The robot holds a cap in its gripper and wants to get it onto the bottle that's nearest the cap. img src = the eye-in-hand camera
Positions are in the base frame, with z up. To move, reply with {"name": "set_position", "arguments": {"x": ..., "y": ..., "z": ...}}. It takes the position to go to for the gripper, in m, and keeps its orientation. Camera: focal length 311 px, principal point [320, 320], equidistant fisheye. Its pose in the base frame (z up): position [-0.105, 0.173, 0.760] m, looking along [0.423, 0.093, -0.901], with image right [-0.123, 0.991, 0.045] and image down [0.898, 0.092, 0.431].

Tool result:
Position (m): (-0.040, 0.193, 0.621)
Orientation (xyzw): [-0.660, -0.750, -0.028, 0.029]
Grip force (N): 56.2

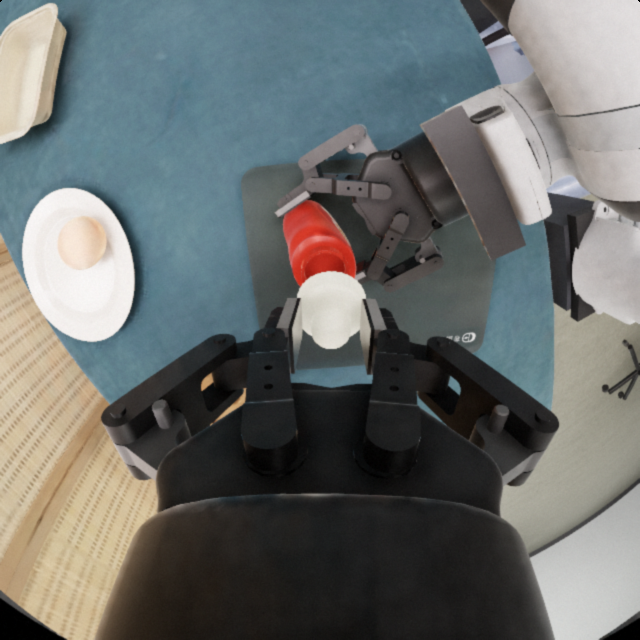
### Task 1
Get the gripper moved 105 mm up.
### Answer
{"name": "set_position", "arguments": {"x": -0.040, "y": 0.193, "z": 0.726}}
